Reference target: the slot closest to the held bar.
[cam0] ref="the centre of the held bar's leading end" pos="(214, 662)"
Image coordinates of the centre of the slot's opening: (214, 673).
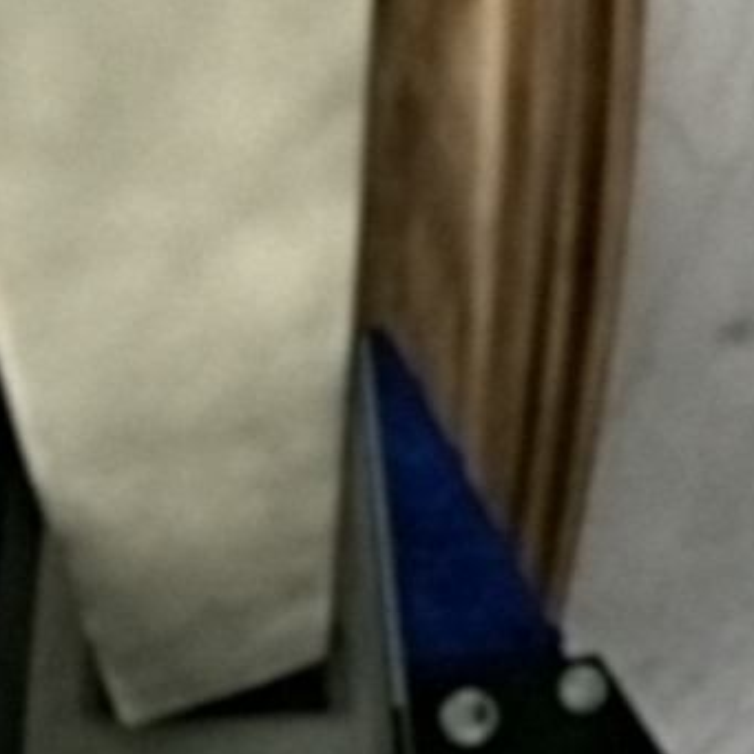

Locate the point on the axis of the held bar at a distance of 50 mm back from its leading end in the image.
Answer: (184, 437)

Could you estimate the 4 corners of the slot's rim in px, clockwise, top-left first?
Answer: (104, 632), (326, 628), (335, 711), (96, 714)

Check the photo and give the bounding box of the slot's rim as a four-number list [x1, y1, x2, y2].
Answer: [96, 628, 335, 714]

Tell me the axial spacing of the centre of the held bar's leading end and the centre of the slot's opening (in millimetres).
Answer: 3 mm

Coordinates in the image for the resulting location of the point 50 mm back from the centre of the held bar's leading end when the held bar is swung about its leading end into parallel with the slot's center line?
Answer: (180, 410)

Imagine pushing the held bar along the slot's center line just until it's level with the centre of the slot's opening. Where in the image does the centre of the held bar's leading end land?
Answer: (215, 672)

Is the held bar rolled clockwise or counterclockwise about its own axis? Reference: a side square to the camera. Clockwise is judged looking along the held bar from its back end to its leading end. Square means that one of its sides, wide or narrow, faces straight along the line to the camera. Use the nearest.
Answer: Counterclockwise

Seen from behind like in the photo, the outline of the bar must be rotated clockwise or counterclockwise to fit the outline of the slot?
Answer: clockwise

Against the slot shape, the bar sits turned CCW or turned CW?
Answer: CCW

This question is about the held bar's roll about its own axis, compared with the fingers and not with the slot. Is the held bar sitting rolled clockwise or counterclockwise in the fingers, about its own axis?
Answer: Counterclockwise

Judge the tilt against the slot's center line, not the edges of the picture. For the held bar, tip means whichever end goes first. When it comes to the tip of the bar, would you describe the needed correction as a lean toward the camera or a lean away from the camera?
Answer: Toward

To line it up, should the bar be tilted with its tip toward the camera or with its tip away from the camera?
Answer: Tilt it 4.2° with its tip toward the camera.
